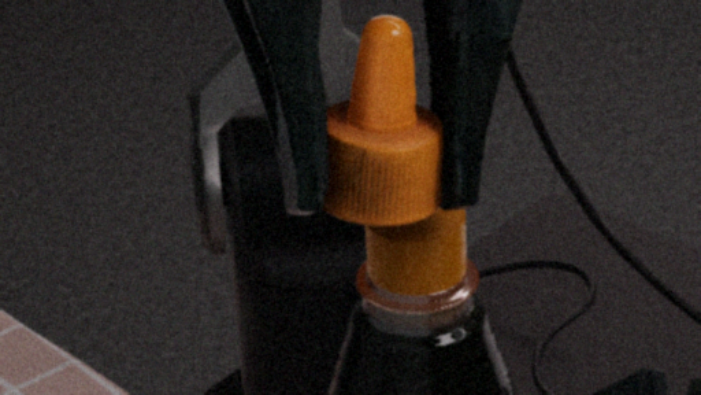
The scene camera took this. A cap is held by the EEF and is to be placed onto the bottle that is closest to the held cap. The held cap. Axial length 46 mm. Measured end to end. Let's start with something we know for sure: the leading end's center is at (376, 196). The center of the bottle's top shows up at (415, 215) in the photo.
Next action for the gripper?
Swing the cap's back end 5° to the left and 4° nearer to the camera, pivoting on its leading end. Move the cap 9.3 mm to the right and 10.7 mm further from the camera. Then slide it straight on.
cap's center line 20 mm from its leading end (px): (381, 120)
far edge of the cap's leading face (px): (376, 166)
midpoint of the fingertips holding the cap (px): (382, 205)
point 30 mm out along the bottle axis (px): (412, 109)
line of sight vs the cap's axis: 63°
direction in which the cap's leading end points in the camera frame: [-0.06, 0.89, 0.46]
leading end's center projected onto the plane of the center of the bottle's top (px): (378, 239)
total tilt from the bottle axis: 7°
